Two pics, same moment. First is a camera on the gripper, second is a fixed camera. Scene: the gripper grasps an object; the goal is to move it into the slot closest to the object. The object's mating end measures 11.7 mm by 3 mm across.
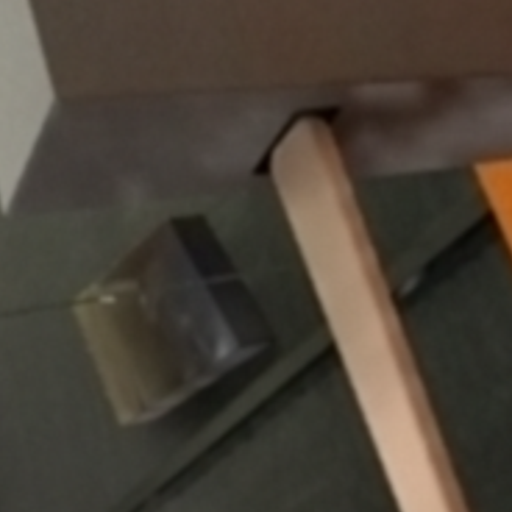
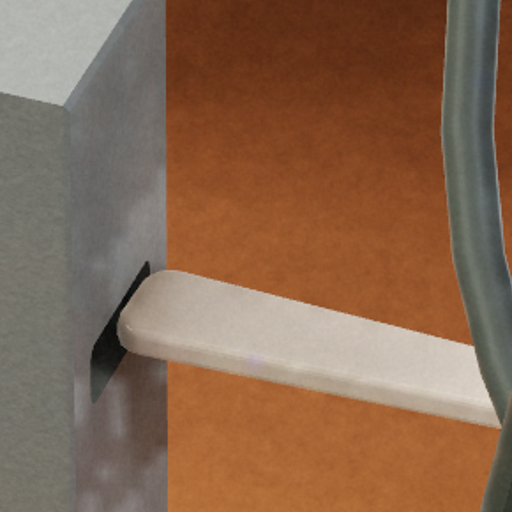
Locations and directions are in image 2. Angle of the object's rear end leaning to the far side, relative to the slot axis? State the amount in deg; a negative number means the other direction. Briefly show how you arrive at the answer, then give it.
If it were straight, the object would be seen about 73° from end-on
It's seen about 72° from end-on
Its rear end leans 73 - 72 = 1° to the near side, so its leading end points to the far side
=> -1
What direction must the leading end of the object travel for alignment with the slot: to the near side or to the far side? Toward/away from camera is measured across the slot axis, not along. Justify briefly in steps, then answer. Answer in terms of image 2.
Image 2: leading end at [130, 306], slot at [120, 332]
Image 1: leading end at [293, 133], slot at [295, 141]
Let g be the gap along the axis, d the offset away from image 2's camera, and s the offset downward in image 2
s ≈ -2.7 mm
In image 2 it looks 0.4 mm out along the axis: 0.96 g + 0.29 d = 0.4
In image 1 it looks 0.2 mm across the axis (right is positive): 0.97 d + 0.24 s = 0.2
Solving: g = 0.2 mm, d = 0.9 mm
=> near side
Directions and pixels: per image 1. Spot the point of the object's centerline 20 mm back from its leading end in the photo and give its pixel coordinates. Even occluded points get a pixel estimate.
[345, 273]
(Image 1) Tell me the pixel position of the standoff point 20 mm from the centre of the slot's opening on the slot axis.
[350, 278]
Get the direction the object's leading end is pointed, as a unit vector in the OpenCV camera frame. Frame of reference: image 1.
[-0.31, -0.80, 0.51]
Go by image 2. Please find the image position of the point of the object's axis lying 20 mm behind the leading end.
[322, 350]
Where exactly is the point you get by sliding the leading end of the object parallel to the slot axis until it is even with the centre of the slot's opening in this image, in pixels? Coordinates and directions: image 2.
[129, 305]
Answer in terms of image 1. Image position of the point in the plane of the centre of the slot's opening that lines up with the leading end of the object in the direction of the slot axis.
[292, 132]
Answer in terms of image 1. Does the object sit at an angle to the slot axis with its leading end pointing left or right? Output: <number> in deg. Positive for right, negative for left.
1
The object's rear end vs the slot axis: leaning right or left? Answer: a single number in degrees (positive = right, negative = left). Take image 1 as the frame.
-1
